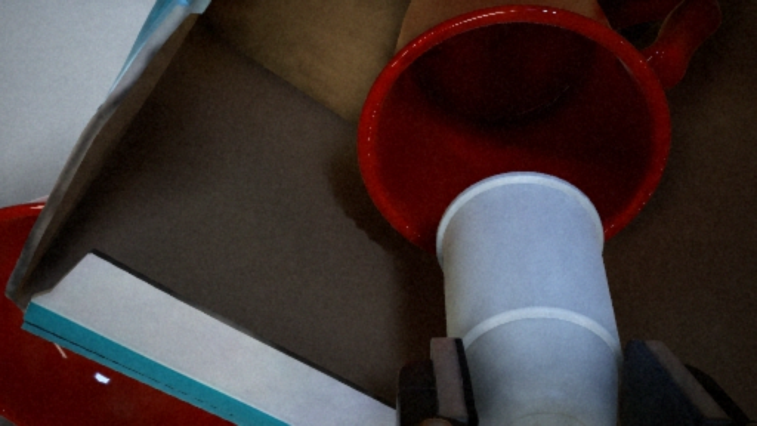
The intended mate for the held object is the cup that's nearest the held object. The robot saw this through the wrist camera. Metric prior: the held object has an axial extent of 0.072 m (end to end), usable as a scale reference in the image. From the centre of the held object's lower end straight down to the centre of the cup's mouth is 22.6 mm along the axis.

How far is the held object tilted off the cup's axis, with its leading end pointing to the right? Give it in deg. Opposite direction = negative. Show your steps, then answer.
Leading end at [518, 239]
50 mm back along its center line: [534, 367]
If it were straight, that would be at [530, 377]
The difference has a component of 4.9 px to the right
At about 4.5 px/mm, that's 4.9 / 4.5 = 1.1 mm
Its back end leans asin(1.1 / 50) = 1° that way, so its leading end points to the left
=> -1

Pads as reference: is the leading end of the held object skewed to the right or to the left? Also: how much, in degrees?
4° right

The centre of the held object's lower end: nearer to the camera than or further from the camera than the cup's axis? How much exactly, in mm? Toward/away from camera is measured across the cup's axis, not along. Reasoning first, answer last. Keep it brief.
Leading end at [518, 239], cup at [510, 155]
Gap along the axis ≈ 22.6 mm
Pushed straight in, it lands at [513, 192]
Its miss has a component of 37.0 px further from the camera
Scale that way ≈ 2.79 px/mm
Offset = 37.0 / 2.79 = 13.3 mm
=> 13.3 mm further

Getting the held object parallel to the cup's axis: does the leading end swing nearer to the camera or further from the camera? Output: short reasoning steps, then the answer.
If it were straight, the held object would be seen about 39° from end-on
It's seen about 35° from end-on
Its back end leans 39 - 35 = 4° nearer to the camera, so its leading end points further from the camera
=> nearer

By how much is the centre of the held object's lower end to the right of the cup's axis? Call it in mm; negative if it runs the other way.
0.2
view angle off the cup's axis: 33°
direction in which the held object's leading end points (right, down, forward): [0.08, -0.55, 0.83]
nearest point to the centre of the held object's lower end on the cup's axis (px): [514, 201]
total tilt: 4°
